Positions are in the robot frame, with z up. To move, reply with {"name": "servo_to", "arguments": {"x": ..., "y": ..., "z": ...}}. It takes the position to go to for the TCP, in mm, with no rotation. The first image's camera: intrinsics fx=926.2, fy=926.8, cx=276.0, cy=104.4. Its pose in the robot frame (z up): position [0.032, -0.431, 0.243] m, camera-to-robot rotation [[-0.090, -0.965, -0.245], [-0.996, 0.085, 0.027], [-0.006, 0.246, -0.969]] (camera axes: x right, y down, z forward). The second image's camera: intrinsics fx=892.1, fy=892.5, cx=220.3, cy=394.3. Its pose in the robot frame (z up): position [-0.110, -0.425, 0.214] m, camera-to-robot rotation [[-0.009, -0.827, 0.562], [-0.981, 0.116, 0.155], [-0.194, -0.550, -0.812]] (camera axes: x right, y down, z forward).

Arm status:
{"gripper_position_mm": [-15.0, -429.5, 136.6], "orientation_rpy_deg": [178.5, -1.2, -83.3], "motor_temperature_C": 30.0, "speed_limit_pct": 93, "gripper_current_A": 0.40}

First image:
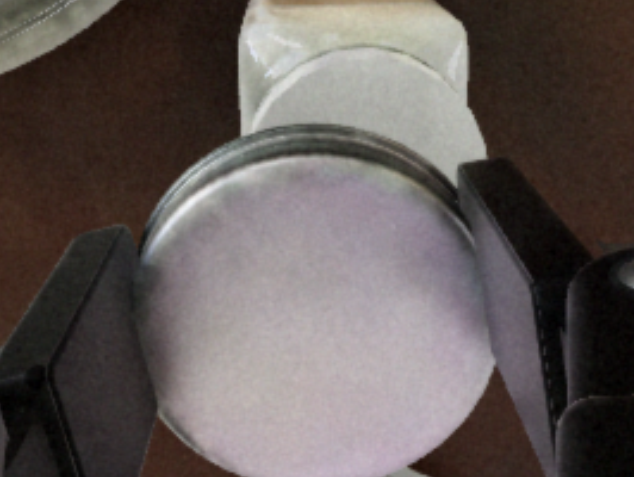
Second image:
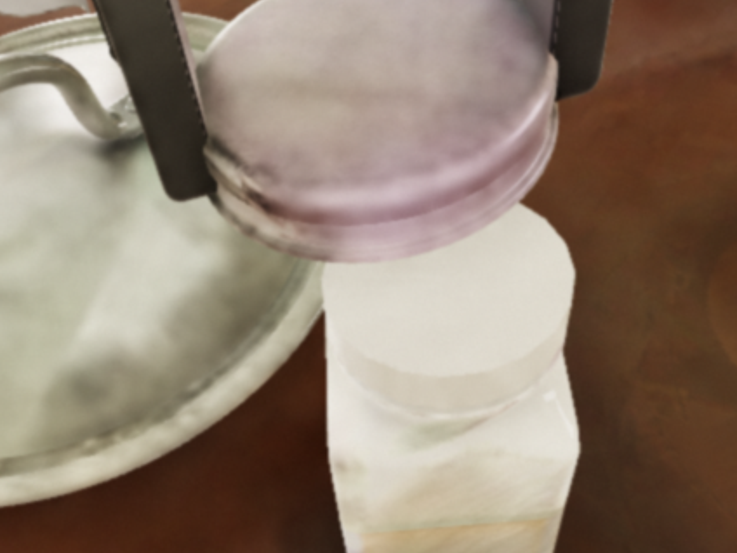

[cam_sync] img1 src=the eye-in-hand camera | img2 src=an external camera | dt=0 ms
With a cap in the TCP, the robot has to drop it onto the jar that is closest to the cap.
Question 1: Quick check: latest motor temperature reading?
30.0 C

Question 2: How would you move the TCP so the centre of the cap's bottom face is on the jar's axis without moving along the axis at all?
{"name": "servo_to", "arguments": {"x": -12.0, "y": -439.5, "z": 136.6}}

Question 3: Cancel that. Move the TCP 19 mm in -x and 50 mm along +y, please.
{"name": "servo_to", "arguments": {"x": -34.0, "y": -379.5, "z": 136.6}}
